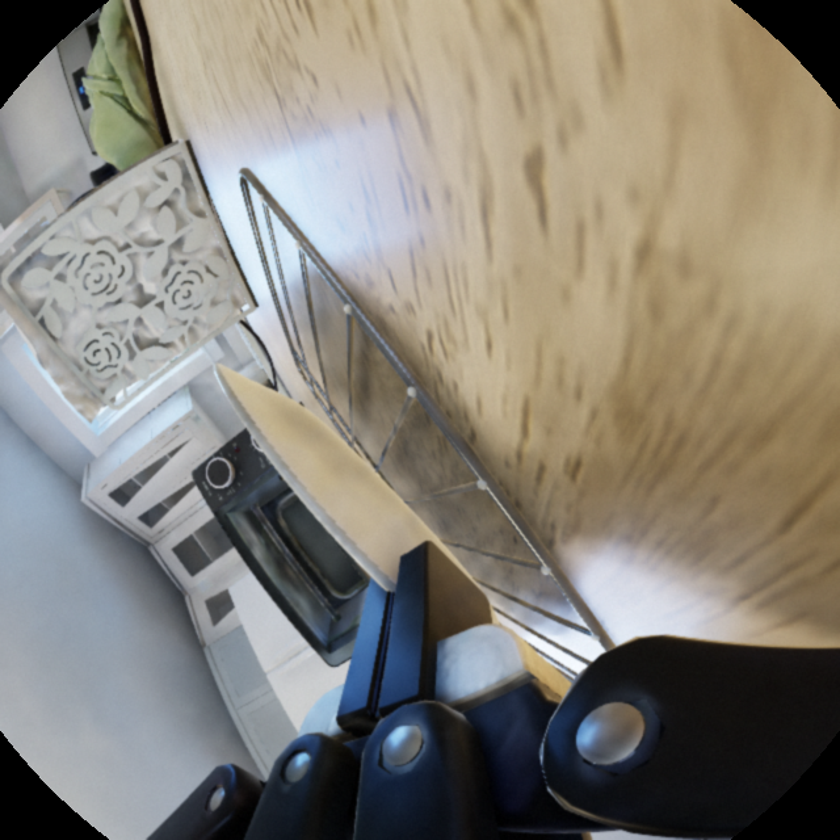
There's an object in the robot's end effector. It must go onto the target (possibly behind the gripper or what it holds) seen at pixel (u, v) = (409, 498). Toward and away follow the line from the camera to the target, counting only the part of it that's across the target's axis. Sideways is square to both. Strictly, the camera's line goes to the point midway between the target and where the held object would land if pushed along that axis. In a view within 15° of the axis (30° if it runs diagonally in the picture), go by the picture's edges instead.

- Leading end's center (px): (391, 506)
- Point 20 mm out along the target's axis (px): (374, 524)
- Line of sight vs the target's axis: 82°
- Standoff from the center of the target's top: 10 mm
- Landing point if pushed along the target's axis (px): (410, 491)
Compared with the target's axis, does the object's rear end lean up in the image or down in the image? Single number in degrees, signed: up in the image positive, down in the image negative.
-6
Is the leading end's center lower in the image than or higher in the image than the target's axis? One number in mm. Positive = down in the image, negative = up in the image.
-2
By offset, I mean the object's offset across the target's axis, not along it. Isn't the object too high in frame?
Yes
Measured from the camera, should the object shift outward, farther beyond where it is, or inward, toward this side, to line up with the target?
Outward
